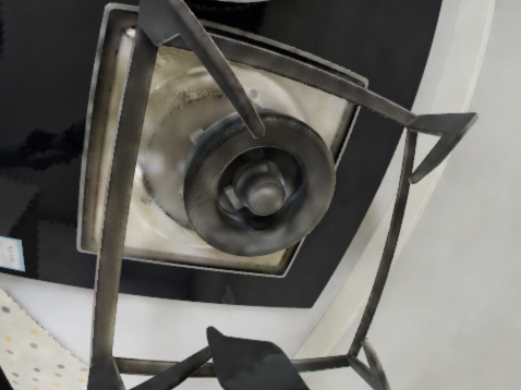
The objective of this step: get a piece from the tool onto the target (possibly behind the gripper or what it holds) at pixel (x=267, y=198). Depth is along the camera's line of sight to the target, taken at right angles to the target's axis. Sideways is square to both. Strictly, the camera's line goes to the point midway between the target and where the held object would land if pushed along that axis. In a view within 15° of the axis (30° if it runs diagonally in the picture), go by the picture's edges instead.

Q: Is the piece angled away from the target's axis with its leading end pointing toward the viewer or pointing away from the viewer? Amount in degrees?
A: 13° away

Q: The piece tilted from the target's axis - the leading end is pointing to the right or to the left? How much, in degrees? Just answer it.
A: 16° left

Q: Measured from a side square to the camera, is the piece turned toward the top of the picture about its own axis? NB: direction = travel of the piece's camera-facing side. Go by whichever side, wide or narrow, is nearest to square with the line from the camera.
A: no
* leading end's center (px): (283, 234)
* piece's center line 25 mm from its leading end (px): (302, 245)
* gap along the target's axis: 45.9 mm
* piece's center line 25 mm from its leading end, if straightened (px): (296, 259)
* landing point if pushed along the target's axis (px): (263, 199)
